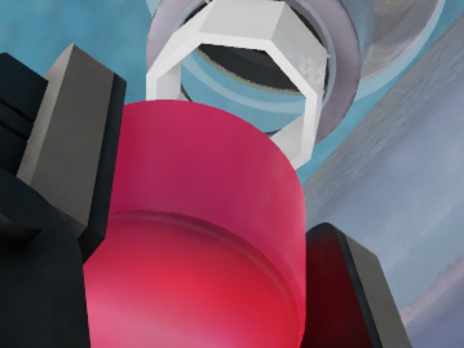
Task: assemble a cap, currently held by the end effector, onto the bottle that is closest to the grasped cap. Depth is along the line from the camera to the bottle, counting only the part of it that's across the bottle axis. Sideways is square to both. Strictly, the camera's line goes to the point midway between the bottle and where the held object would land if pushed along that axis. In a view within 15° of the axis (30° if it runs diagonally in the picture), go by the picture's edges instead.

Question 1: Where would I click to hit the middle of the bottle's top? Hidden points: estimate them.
[229, 117]

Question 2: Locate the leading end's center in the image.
[174, 212]

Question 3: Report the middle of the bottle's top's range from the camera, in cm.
13.3 cm

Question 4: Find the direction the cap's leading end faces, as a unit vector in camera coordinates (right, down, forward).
[0.06, -0.60, 0.80]

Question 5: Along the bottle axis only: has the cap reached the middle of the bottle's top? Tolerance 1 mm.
No

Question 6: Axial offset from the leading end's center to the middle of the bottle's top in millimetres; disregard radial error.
23.3 mm

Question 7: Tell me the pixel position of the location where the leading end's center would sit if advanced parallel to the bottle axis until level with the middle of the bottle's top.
[212, 127]

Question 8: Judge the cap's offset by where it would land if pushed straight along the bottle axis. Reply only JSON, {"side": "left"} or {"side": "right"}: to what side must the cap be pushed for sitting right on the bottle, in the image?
{"side": "right"}

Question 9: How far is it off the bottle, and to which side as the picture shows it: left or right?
1.6 mm to the left

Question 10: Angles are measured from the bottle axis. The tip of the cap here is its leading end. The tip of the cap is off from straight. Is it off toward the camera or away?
toward

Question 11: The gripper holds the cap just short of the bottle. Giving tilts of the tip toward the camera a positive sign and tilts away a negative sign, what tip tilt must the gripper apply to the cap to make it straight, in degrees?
-5°

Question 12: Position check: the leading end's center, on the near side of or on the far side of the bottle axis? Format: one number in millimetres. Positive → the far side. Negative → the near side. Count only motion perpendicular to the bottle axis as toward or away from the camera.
2.3

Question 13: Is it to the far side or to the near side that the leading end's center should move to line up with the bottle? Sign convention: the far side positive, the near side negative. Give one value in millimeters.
-2.3

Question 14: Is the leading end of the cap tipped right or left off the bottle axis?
Left

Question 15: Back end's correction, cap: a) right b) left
b
